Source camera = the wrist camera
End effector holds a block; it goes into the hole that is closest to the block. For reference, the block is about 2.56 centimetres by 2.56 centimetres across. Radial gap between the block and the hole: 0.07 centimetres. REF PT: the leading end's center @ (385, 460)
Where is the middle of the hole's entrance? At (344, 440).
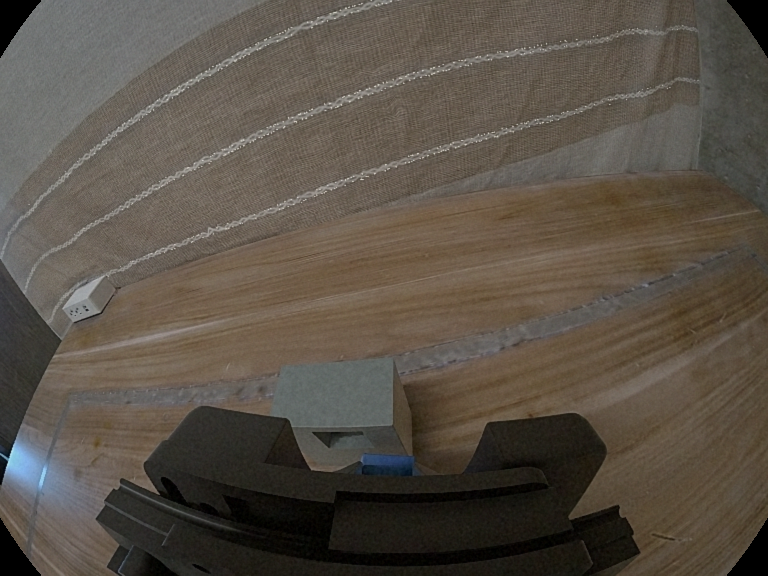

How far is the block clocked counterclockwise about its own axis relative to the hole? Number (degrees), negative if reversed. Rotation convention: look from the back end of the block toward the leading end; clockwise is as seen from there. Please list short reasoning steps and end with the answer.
Across its leading end, its midline runs from (360, 458) to (409, 461)
Matched to the hole, that would run from (361, 460) to (409, 459)
So it's rolled about 20° clockwise
So: -20

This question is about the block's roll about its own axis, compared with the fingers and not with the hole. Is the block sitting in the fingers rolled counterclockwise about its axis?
No

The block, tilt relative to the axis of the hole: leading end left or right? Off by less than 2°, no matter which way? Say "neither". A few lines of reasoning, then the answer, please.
Leading end at (385, 460)
10 mm back along its center line: (384, 478)
If it were straight, that would be at (385, 478)
The difference has a component of 0.1 px left
At about 1.97 px/mm, that's 0.1 / 1.97 = 0.1 mm
Its back end leans asin(0.1 / 10) = 1° that way, so its leading end points right
So: neither

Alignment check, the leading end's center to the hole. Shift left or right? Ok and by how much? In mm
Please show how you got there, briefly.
Leading end at (385, 460), hole at (344, 440)
Gap along the axis ≈ 9.3 mm
Pushed straight in, it lands at (385, 444)
Its miss has a component of 41.7 px right
Scale that way ≈ 1.89 px/mm
Offset = 41.7 / 1.89 = 22.1 mm
So: Left, 22.1 mm

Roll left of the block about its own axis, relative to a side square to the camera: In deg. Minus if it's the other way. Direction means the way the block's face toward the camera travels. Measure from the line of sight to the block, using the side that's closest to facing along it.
-8

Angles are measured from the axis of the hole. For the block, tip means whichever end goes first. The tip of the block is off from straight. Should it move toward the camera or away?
away

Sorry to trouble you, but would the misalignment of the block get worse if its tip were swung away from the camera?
No

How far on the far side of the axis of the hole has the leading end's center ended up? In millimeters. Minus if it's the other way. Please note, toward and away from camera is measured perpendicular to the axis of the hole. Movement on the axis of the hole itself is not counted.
1.9
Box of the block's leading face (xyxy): [359, 452, 415, 466]
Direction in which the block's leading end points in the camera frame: [0.03, -0.70, 0.72]
